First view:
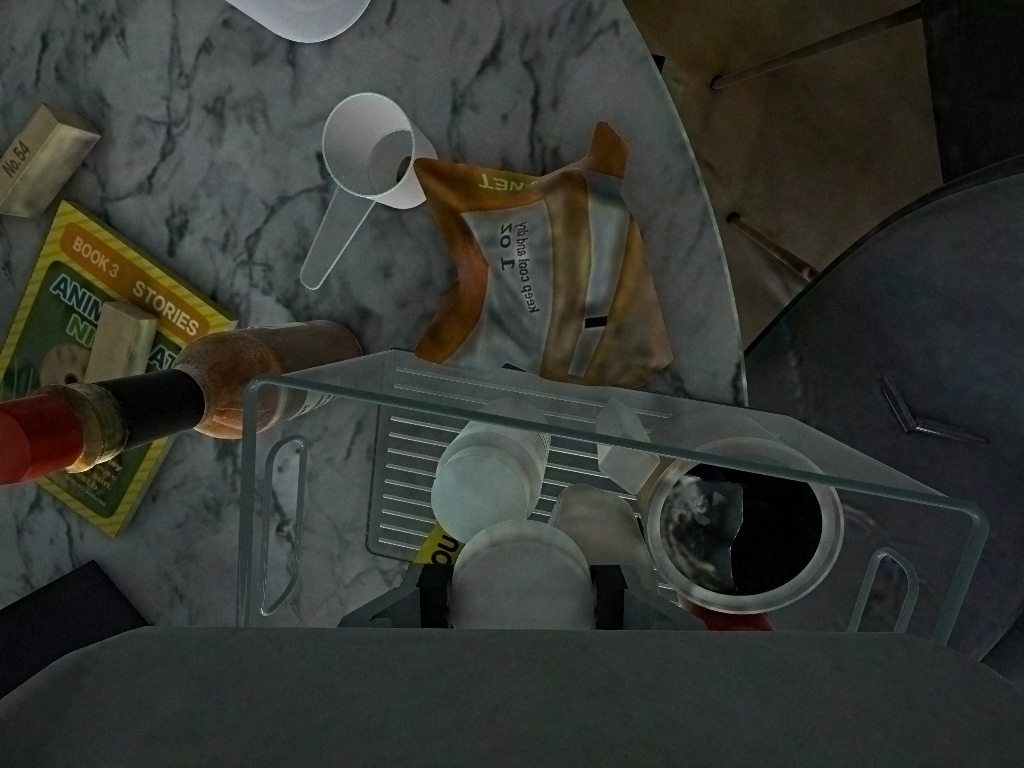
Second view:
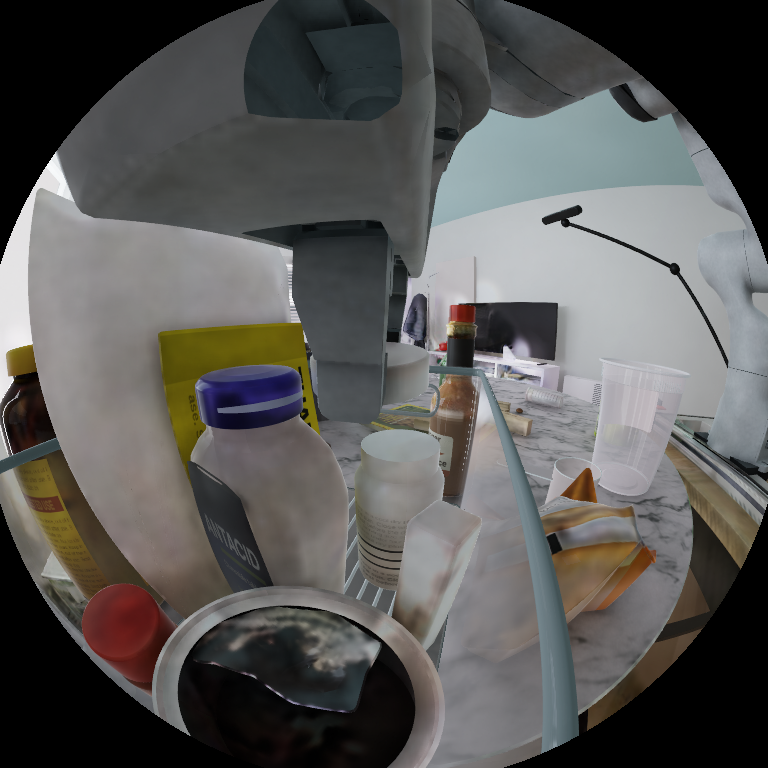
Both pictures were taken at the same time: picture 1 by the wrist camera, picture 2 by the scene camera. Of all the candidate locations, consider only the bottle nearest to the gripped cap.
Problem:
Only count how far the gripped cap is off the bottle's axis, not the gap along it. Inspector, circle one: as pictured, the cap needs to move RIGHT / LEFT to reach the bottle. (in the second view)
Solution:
Right
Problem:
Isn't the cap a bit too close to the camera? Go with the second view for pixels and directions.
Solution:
Yes
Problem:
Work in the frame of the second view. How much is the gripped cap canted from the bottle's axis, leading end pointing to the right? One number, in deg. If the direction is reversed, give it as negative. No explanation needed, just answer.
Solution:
1.6
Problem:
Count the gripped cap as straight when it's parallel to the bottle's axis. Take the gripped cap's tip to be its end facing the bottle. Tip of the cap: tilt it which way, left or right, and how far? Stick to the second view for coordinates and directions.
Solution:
1.6° to the left
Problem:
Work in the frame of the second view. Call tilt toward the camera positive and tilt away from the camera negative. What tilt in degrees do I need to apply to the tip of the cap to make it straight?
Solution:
+7.4°
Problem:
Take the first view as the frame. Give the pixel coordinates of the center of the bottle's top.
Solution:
(478, 501)
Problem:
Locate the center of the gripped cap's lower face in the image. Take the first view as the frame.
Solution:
(521, 582)
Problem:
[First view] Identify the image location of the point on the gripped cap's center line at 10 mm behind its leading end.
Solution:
(521, 600)
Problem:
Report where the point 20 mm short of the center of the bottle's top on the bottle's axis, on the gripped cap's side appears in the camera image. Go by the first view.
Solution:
(467, 524)
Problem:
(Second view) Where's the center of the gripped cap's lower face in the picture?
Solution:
(370, 383)
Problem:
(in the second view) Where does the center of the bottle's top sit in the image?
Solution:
(400, 443)
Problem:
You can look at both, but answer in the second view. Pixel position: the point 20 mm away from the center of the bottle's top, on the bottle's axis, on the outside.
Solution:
(401, 406)
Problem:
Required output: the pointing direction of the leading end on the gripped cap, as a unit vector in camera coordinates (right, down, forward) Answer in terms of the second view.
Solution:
[0.02, 0.94, 0.33]
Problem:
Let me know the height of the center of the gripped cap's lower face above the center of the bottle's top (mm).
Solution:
36 mm
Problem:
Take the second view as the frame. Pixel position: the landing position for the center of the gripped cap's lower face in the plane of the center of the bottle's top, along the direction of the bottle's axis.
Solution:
(370, 462)
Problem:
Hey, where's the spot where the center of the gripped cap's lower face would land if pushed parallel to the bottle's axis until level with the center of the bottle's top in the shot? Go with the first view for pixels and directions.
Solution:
(531, 531)
